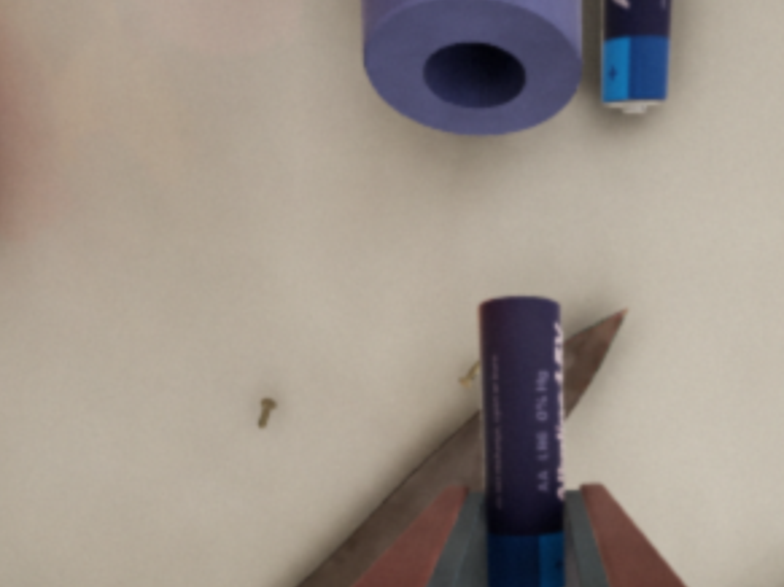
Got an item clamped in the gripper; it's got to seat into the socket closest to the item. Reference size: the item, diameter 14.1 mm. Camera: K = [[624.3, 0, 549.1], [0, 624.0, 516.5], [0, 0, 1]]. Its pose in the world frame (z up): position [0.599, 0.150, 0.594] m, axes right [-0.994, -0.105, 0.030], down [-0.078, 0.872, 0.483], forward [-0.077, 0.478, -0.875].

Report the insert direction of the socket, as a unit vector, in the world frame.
[0.11, -0.90, -0.43]

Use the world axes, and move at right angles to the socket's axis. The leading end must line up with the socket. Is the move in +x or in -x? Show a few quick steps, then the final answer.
Move right ≈ -6.3 mm, along [-0.99, -0.10, -0.04]
Move away from the camera ≈ -1.4 mm, along [0.00, 0.43, -0.90]
x: -6.3 × -0.99 + -1.4 × 0.0 = 6.2 mm
So: +x

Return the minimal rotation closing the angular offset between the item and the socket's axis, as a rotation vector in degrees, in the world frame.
[4, 0, 0]

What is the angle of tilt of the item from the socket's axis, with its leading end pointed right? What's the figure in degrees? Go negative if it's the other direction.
0

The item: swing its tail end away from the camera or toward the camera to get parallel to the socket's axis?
toward

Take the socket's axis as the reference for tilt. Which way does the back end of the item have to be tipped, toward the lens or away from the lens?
Toward the lens
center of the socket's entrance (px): [474, 77]
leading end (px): [519, 304]
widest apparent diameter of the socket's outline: 103 px
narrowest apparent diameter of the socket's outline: 66 px
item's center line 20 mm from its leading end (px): [522, 424]
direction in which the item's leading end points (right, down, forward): [-0.02, -0.99, -0.13]
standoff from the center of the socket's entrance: 35.5 mm
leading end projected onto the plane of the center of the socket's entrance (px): [513, 84]
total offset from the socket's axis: 6.4 mm
